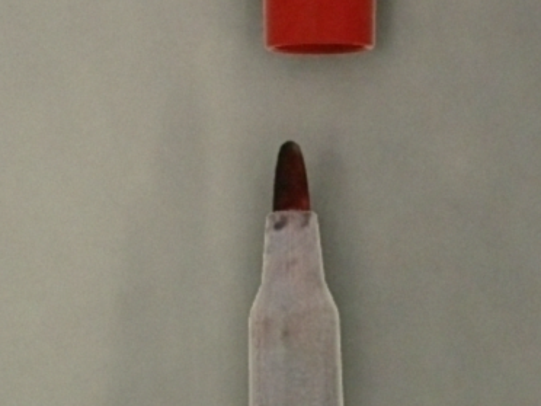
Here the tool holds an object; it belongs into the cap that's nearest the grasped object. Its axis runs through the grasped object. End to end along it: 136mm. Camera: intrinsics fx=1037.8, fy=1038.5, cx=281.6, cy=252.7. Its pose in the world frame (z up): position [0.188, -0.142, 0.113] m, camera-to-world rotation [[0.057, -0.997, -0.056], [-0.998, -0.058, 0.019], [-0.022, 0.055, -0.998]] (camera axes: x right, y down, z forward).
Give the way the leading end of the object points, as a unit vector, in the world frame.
[0.98, 0.08, -0.19]

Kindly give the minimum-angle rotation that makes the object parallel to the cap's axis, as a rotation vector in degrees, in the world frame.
[1, -12, -1]

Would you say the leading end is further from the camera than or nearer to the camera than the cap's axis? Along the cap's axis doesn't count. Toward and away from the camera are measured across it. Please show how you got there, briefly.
Leading end at (289, 141), cap at (319, 48)
Gap along the axis ≈ 9.3 mm
Pushed straight in, it lands at (289, 39)
Its miss has a component of 9.6 px nearer to the camera
Scale that way ≈ 1.21 px/mm
Offset = 9.6 / 1.21 = 7.9 mm
Final answer: nearer

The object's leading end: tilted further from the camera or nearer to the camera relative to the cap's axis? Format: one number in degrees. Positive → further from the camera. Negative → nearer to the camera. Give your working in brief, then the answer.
If it were straight, the object would be seen about 89° from end-on
It's seen about 76° from end-on
Its rear end leans 89 - 76 = 13° nearer to the camera, so its leading end points further from the camera
Final answer: 13

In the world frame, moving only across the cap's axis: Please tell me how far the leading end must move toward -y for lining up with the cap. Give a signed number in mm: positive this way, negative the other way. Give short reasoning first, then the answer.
Move to the right ≈ 2.9 mm, along [0.06, -1.00, 0.00]
Move further from the camera ≈ 7.9 mm, along [0.03, 0.00, -1.00]
y: 2.9 × -1.0 + 7.9 × 0.0 = -2.9 mm
Final answer: 2.9

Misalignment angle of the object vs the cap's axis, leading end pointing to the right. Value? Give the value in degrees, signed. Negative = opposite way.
-1
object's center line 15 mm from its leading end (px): (293, 302)
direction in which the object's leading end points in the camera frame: [-0.02, -0.99, 0.13]
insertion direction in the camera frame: [-0.01, -1.00, -0.08]
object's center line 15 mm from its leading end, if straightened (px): (290, 302)
